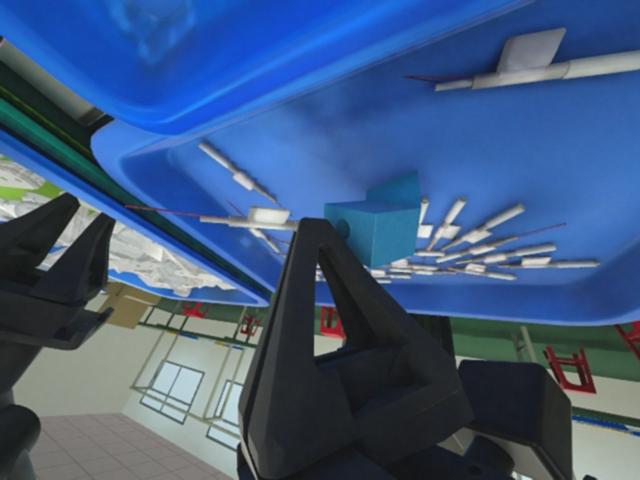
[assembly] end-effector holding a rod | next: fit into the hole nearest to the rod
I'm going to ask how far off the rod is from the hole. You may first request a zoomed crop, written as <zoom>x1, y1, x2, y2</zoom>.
<zoom>250, 170, 360, 280</zoom>
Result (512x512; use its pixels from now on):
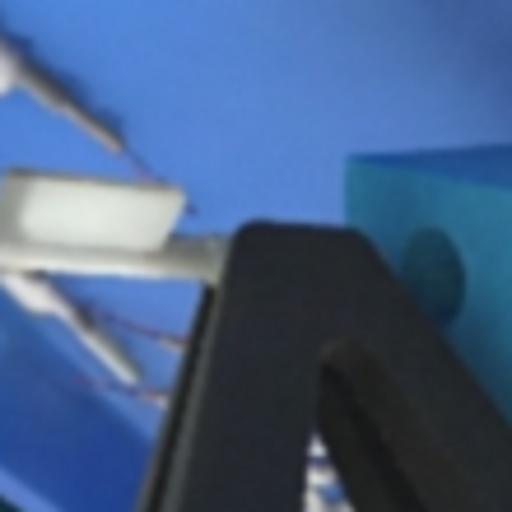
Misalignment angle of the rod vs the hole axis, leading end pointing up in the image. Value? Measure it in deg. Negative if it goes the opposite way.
-12
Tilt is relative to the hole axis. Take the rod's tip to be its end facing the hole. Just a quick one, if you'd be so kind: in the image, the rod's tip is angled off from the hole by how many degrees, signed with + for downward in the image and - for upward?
+12°
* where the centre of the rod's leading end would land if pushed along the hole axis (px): (402, 267)
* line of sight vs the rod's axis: 60°
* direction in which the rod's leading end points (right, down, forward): [0.89, 0.04, 0.45]
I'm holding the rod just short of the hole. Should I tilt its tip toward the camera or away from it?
Away from the camera.
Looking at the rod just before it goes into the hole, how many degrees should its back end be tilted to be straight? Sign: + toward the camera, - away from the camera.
+5°
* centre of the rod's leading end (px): (376, 271)
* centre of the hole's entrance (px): (431, 277)
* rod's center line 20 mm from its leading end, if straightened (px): (214, 296)
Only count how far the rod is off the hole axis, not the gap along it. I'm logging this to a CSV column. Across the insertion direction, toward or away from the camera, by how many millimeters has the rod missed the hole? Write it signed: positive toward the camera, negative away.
-5
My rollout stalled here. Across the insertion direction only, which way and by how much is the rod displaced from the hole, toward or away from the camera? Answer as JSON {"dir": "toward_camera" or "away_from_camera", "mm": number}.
{"dir": "away_from_camera", "mm": 5}
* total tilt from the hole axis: 13°
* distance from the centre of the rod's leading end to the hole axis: 5 mm
